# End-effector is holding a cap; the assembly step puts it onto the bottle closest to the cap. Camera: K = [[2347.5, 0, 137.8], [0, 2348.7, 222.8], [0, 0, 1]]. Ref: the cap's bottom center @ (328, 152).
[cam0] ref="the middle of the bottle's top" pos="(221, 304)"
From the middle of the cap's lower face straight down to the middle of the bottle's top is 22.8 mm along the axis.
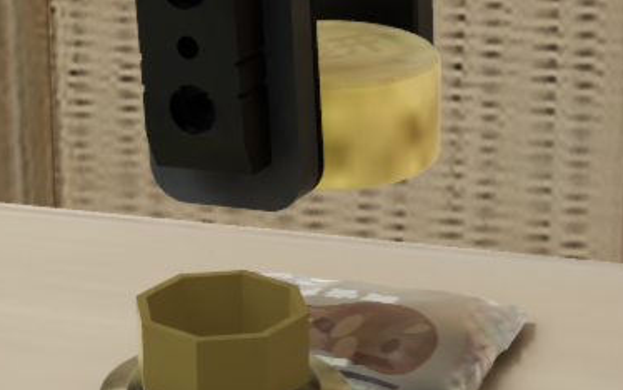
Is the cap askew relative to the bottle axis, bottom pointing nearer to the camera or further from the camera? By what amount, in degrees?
0°
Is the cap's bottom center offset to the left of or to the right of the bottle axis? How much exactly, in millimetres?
Right, 15 mm
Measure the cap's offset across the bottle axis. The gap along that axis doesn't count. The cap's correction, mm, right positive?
-15 mm
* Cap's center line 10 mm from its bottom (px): (330, 82)
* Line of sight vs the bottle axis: 66°
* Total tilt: 2°
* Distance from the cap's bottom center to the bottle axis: 15 mm
